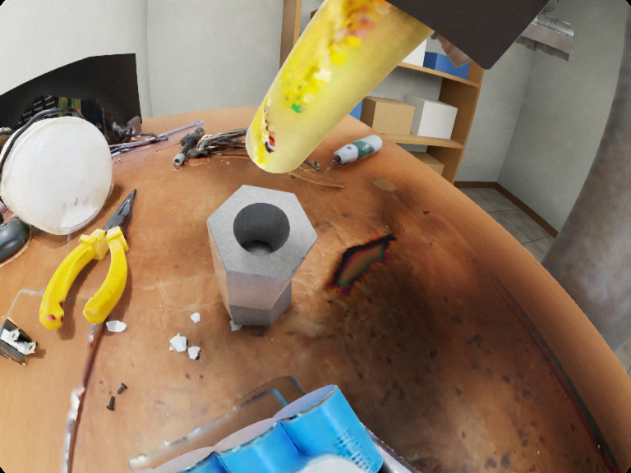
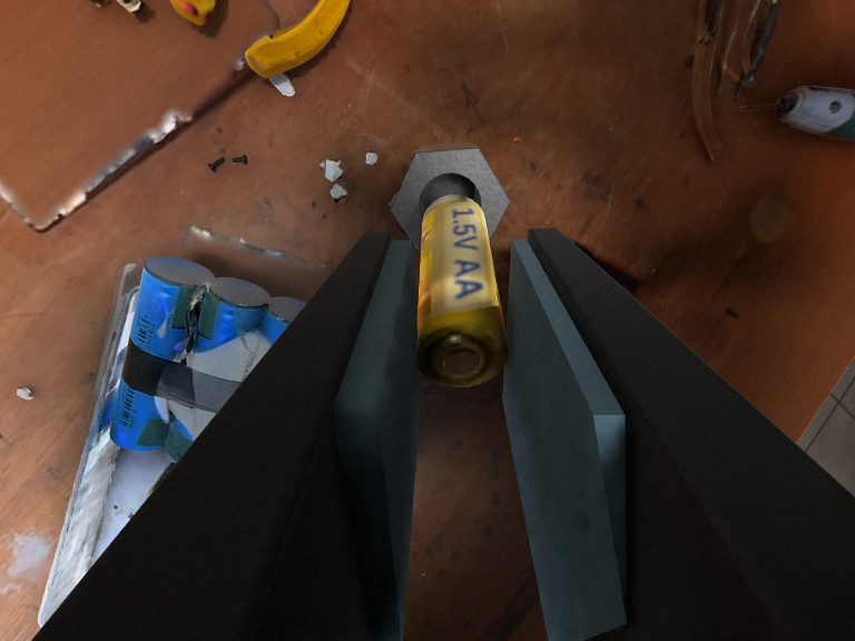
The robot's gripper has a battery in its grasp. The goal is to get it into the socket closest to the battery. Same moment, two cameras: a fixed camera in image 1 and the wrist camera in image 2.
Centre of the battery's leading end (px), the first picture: (276, 147)
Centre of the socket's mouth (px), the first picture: (263, 227)
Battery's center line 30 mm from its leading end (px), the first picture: (360, 38)
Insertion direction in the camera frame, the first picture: [-0.28, 0.45, 0.85]
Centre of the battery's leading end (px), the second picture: (453, 223)
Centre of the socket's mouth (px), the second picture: (449, 206)
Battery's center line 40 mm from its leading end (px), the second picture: (461, 340)
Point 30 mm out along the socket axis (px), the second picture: (452, 227)
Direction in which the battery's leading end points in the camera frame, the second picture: [0.02, -0.64, 0.77]
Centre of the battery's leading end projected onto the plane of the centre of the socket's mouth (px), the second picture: (450, 200)
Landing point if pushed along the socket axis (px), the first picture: (259, 224)
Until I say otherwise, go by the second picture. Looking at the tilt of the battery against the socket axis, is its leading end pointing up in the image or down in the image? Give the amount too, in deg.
Up, 15.6°
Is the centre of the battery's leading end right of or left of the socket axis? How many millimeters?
Right, 0.1 mm
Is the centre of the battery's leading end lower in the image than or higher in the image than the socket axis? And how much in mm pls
Higher, 1.7 mm
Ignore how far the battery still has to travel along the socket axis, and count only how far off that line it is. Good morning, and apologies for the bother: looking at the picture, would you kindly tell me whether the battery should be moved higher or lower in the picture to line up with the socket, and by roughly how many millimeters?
Lower, by 1.7 mm
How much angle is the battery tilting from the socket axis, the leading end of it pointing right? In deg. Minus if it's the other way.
-0.4
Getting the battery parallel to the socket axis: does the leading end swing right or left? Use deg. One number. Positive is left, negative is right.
-0.4
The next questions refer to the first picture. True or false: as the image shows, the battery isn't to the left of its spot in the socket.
False
